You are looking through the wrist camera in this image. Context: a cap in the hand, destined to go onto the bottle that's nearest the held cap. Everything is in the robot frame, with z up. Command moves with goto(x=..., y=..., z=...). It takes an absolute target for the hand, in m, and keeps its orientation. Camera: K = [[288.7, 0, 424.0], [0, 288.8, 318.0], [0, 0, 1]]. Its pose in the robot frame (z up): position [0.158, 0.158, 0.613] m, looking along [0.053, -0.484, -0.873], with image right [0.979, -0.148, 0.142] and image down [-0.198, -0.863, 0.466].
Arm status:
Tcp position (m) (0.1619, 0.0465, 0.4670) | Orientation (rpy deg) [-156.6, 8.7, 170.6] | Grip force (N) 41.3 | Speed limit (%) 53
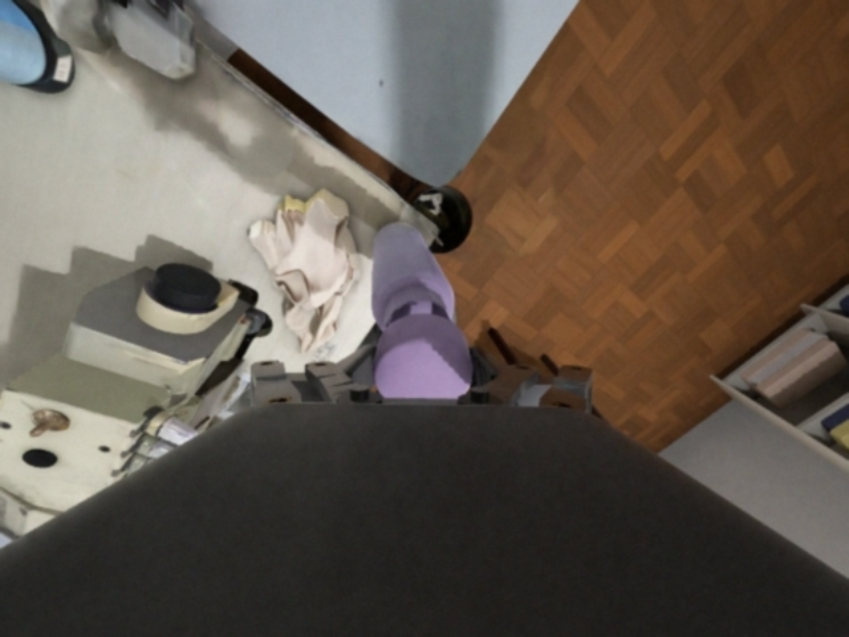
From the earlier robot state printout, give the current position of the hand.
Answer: (0.1619, 0.0465, 0.4670)
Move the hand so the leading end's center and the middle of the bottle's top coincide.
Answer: goto(x=0.1635, y=0.0438, z=0.4390)
